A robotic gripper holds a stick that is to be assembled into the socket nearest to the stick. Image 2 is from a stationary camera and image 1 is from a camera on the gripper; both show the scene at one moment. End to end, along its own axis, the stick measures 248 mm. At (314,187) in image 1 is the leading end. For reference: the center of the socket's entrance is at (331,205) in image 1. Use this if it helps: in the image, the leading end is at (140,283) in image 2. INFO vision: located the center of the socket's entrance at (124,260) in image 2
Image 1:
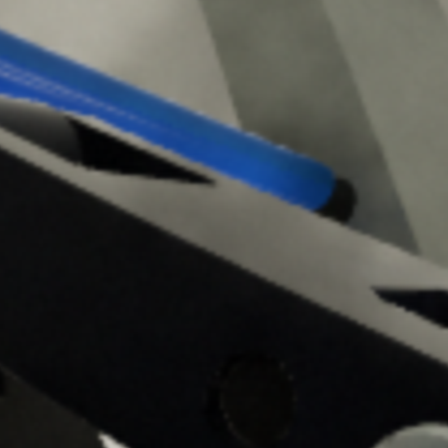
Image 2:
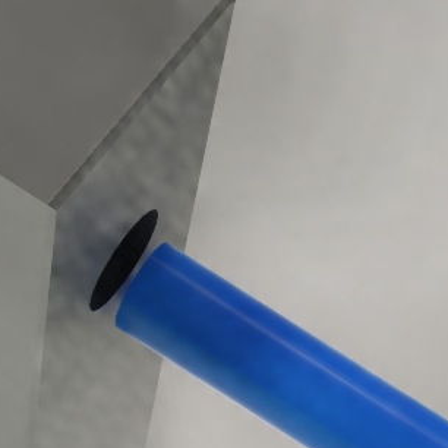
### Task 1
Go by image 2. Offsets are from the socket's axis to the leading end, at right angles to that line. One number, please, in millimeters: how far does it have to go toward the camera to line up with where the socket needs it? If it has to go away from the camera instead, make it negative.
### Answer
+3.8 mm
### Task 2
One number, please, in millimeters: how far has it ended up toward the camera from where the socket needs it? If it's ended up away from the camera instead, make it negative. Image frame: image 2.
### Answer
-3.8 mm
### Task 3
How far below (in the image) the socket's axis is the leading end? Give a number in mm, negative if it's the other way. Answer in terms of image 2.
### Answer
+0.9
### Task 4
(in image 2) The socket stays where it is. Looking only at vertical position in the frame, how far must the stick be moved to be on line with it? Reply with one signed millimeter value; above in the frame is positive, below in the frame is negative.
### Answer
+0.9 mm
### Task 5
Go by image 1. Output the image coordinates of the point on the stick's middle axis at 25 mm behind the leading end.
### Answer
(214,147)
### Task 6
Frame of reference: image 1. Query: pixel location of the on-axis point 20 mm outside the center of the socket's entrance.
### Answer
(251,175)
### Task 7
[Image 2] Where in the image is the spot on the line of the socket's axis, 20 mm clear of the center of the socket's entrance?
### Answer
(335,394)
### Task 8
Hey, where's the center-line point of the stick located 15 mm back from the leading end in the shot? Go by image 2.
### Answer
(294,383)
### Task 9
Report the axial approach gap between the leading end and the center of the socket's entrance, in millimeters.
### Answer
1.3
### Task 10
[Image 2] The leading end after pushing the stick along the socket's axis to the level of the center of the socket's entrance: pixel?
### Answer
(127,275)
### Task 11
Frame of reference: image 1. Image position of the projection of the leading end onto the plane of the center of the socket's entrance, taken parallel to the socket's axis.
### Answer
(319,189)
